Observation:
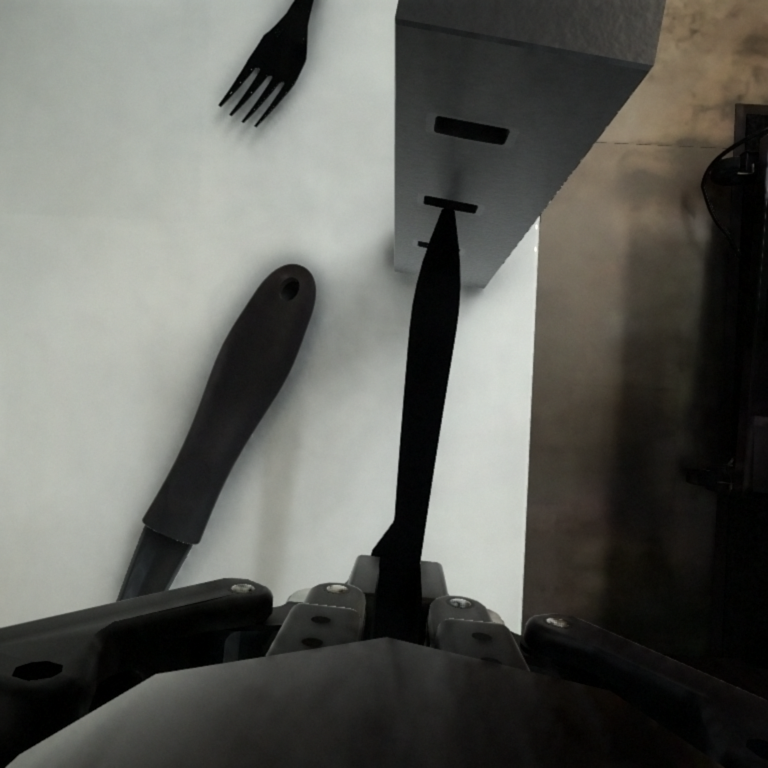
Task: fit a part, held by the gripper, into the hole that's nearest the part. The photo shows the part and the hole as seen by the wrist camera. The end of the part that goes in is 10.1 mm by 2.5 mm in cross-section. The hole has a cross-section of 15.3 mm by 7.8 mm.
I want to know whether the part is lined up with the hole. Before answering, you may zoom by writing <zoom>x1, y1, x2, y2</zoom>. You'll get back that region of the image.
<zoom>370, 180, 520, 330</zoom>
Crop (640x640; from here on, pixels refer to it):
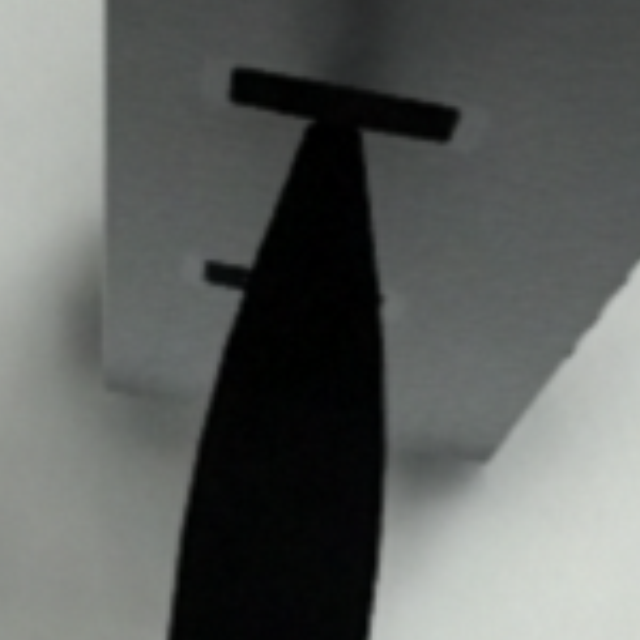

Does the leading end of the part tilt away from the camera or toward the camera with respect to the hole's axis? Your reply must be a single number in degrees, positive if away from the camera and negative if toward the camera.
1

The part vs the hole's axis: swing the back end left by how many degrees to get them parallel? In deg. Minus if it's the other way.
4

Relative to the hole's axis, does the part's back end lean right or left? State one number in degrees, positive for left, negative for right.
-4

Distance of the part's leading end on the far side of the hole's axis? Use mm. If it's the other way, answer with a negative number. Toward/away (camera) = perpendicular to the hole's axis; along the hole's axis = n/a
0.6
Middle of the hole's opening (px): (342, 106)
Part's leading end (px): (333, 128)
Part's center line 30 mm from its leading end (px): (281, 573)
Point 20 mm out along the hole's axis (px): (284, 400)
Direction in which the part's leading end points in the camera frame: [0.12, -0.99, 0.05]
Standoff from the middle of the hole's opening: 1.4 mm
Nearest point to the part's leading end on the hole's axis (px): (338, 126)
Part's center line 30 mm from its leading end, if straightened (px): (246, 569)
